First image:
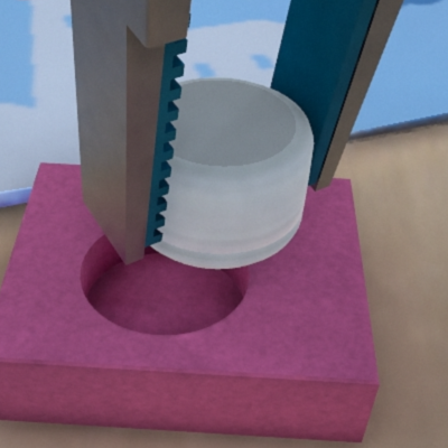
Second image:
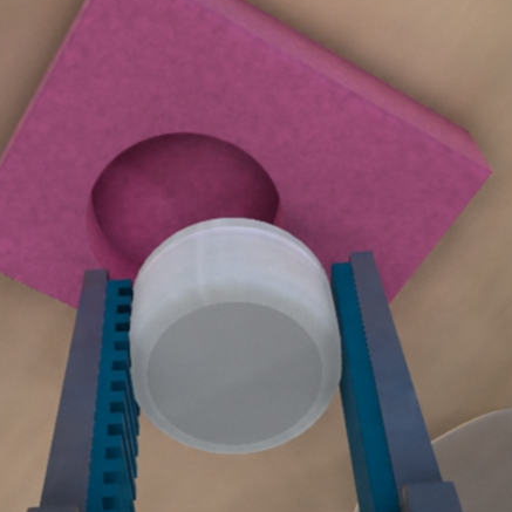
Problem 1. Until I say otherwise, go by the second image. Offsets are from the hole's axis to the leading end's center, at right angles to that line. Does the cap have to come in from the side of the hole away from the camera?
Yes
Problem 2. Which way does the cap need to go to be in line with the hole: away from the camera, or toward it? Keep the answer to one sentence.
It needs to go toward the camera.
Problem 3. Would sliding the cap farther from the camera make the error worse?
Yes
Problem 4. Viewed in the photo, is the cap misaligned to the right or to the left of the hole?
Right
